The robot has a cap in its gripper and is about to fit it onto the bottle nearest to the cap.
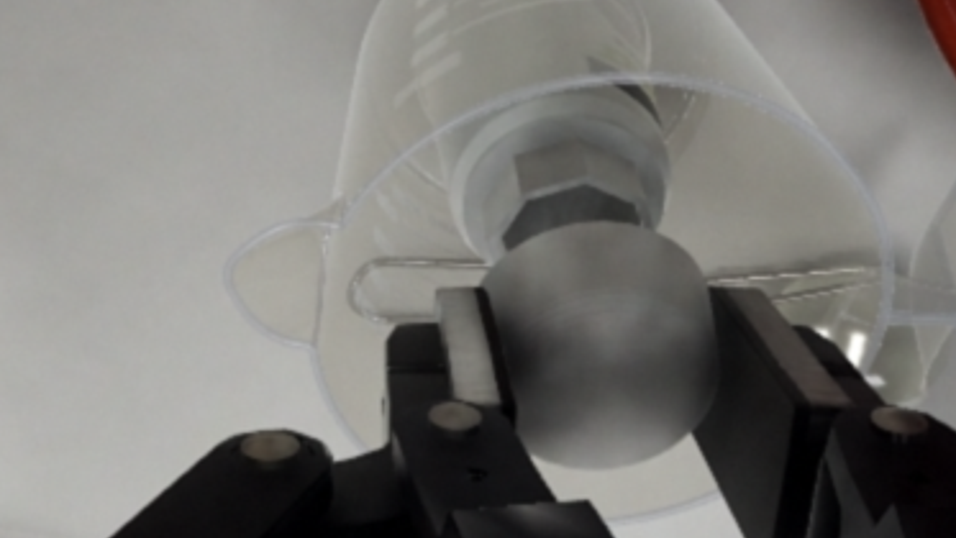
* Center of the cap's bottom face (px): (587, 321)
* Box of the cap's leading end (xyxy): [466, 221, 710, 411]
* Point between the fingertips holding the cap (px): (584, 355)
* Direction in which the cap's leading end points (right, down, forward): [0.03, -0.61, 0.79]
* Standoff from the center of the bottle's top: 26 mm
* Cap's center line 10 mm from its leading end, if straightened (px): (598, 370)
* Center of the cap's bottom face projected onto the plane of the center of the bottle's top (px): (562, 213)
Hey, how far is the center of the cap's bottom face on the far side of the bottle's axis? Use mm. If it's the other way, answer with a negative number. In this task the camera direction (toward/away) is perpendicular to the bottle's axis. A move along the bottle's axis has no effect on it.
-7
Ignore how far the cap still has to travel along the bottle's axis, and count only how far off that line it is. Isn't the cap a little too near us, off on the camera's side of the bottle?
Yes
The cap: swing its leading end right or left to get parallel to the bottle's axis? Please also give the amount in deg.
Right, 1°
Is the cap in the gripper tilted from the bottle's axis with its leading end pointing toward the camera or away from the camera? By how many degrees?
0°
